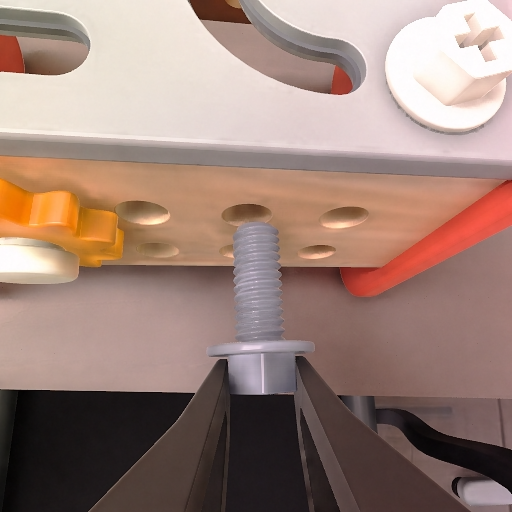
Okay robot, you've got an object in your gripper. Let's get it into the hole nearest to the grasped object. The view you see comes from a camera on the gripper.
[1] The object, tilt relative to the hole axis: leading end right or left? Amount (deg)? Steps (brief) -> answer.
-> Leading end at (256, 228)
50 mm back along its center line: (263, 384)
If it were straight, that would be at (262, 384)
The difference has a component of 1.4 px right
At about 3.39 px/mm, that's 1.4 / 3.39 = 0.4 mm
Its rear end leans asin(0.4 / 50) = 0° that way
Answer: 0 deg
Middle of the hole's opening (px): (246, 215)
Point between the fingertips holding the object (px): (261, 372)
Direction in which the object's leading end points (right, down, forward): [-0.04, -0.95, 0.31]
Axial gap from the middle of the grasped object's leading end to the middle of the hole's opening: 4.8 mm
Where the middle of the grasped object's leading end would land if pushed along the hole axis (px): (256, 216)
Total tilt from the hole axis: 2 deg
